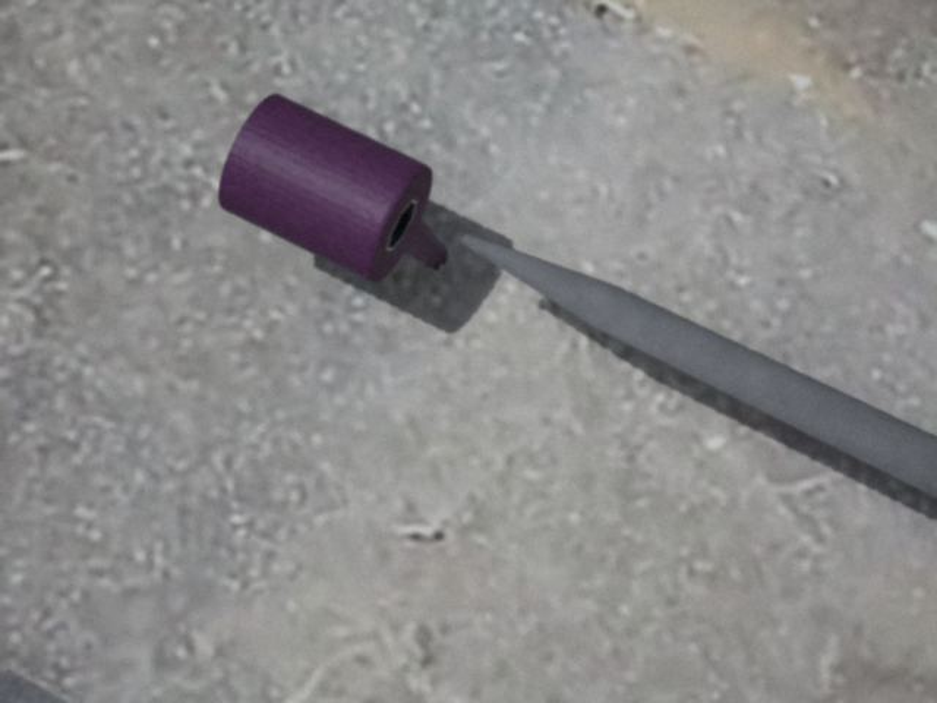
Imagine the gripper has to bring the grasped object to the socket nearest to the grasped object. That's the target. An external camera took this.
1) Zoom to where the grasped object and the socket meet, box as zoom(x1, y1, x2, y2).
zoom(340, 50, 660, 370)
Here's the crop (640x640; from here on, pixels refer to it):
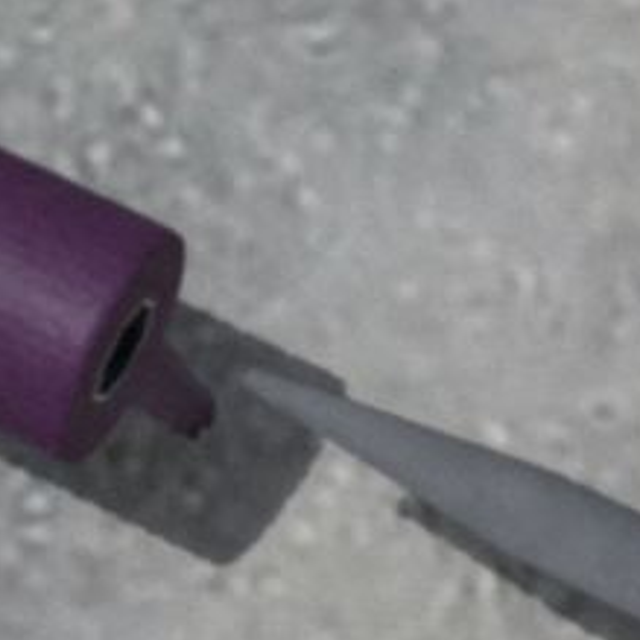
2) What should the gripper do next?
Shift the grasped object 2.5 mm down in the image. Then slide it straight in.
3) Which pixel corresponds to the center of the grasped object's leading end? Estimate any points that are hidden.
(248, 375)
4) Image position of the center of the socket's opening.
(124, 350)
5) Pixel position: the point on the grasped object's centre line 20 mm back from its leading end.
(472, 484)
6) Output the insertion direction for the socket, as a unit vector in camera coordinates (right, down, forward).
[-0.88, -0.44, 0.18]
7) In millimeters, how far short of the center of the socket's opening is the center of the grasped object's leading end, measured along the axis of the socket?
10.3 mm
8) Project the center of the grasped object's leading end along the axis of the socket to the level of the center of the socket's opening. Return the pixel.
(135, 321)
